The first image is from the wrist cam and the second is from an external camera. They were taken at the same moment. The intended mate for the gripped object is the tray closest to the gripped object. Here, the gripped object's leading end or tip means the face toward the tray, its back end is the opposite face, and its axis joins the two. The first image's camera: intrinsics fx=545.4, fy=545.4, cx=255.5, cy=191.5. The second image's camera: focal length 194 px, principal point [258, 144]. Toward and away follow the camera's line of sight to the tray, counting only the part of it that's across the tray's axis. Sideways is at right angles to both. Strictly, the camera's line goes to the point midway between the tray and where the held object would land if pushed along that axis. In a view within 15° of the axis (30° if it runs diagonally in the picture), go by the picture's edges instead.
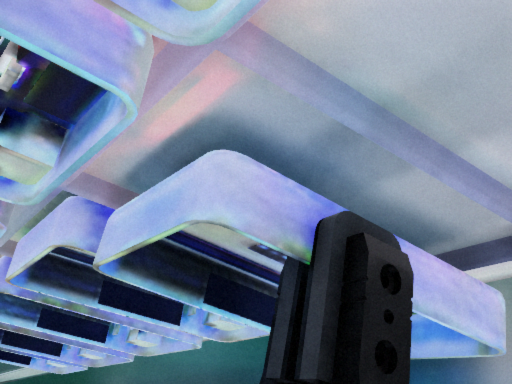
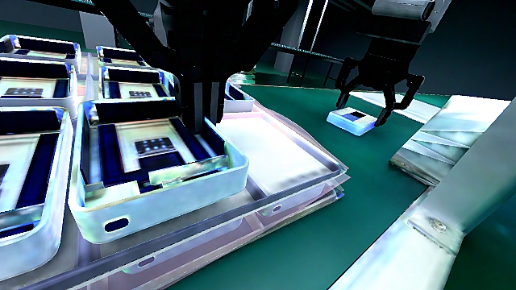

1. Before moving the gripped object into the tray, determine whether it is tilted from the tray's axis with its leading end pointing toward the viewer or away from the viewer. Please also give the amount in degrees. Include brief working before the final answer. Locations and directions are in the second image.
If it were straight, the gripped object would be seen about 55° from end-on
It's seen about 57° from end-on
Its back end leans 57 - 55 = 2° away from the viewer, so its leading end points toward the viewer
Final answer: Toward, 2°
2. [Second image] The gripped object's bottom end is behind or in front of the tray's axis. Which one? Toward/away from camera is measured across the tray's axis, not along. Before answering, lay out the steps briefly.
The second image: leading end at [157, 154], tray at [167, 154]
The first image: leading end at [308, 252], tray at [307, 217]
Let g be the gap along the axis, d the offset away from the second image's camera, and s the offset to the right in the second image
s ≈ -5.6 mm
In the second image it looks 0.4 mm out along the axis: 0.82 g + 0.57 d + 0.01 s = 0.4
In the first image it looks 10.4 mm out along the axis: 0.91 g - 0.33 d - 0.27 s = 10.4
Solving: g = 6.6 mm, d = -8.7 mm
Final answer: In front
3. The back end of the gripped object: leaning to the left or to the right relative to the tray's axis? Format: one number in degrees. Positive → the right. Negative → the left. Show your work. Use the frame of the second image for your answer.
Leading end at [157, 154]
10 mm back along its center line: [155, 140]
If it were straight, that would be at [157, 140]
The difference has a component of 1.1 px to the left
At about 1.89 px/mm, that's 1.1 / 1.89 = 0.6 mm
Its back end leans asin(0.6 / 10) = 3° that way, so its leading end points to the right
Final answer: -3
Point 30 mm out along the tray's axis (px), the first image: [299, 318]
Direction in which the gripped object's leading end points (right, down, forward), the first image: [0.18, -0.88, 0.44]
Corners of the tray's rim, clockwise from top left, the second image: [89, 120], [195, 115], [264, 197], [88, 263]
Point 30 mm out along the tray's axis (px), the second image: [166, 114]
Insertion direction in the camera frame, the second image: [-0.22, 0.85, 0.49]
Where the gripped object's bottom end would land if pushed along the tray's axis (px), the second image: [157, 163]
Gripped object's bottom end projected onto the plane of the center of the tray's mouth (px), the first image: [309, 231]
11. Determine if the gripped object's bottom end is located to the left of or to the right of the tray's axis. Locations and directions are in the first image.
Right
